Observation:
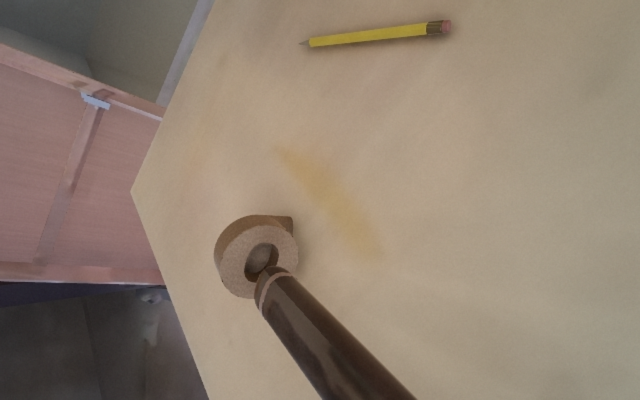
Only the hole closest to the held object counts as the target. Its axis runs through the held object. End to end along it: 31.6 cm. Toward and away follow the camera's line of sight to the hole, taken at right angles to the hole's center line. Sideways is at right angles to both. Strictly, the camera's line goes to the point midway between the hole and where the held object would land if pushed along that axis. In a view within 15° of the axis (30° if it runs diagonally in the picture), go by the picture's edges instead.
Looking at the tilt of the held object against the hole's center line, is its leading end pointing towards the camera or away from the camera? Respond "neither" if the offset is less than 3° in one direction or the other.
neither

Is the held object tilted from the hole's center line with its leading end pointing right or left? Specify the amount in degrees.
Left, 4°
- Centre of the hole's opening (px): (261, 263)
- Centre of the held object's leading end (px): (269, 284)
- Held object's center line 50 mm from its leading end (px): (304, 326)
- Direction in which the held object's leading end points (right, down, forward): [-0.52, -0.23, 0.82]
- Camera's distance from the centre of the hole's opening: 24.0 cm
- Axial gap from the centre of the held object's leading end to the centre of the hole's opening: 25.9 mm
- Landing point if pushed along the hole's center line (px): (257, 267)
